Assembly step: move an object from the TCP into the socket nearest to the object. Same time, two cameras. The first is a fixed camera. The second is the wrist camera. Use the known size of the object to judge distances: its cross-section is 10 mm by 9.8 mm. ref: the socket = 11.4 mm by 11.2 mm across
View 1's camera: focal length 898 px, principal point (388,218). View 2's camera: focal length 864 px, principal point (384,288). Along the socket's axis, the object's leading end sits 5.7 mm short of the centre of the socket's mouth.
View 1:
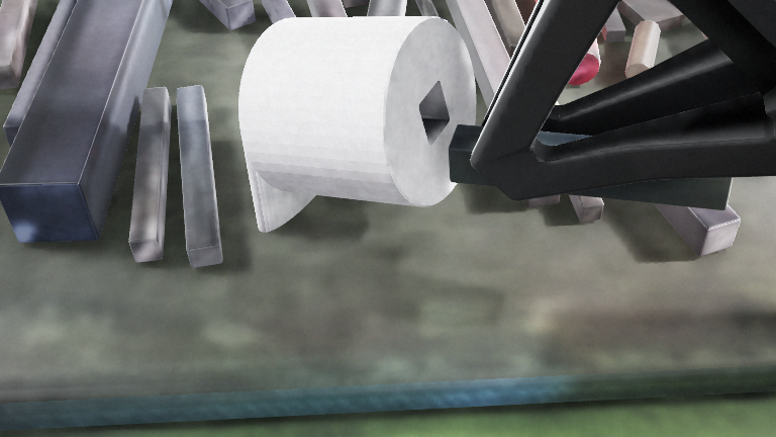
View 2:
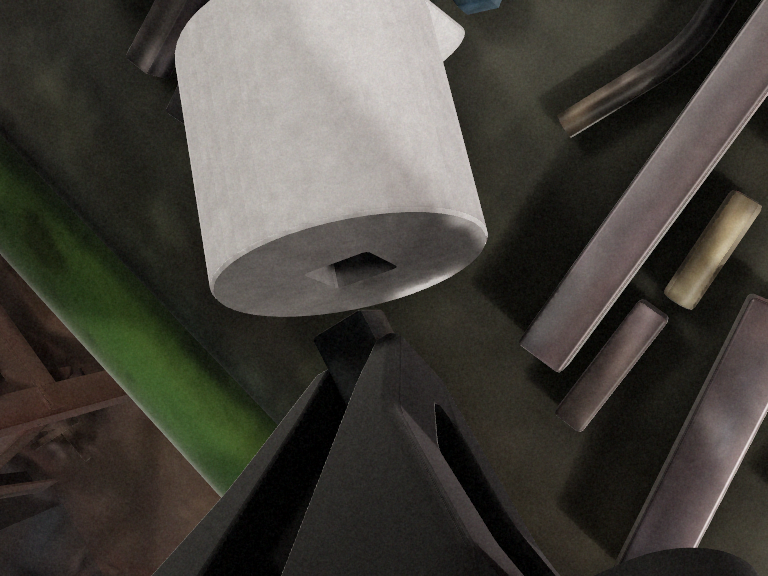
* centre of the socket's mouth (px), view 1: (434,113)
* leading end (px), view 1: (452,152)
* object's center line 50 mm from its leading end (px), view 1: (683,174)
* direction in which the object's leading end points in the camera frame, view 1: [-0.96, -0.11, 0.26]
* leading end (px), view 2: (347,322)
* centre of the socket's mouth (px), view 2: (351,270)
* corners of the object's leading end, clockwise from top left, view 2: (310,338), (360,307), (382,307), (335,336)
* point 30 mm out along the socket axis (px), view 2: (391,463)
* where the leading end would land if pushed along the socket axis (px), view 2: (340,290)
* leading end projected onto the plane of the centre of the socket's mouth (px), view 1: (430,151)

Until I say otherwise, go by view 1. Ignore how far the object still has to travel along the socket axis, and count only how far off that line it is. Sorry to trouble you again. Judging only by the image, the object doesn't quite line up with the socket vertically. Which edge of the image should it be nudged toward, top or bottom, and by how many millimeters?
Top, 8.7 mm

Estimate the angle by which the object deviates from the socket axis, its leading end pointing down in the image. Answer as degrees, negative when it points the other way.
-1

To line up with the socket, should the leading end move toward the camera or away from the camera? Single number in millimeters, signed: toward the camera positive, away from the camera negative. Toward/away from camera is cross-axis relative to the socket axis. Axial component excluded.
-0.6

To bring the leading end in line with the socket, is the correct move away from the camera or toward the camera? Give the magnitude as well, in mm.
away, 0.6 mm

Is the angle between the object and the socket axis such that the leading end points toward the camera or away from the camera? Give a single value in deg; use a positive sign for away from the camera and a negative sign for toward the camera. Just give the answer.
-16

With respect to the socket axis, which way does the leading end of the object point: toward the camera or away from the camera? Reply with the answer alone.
toward
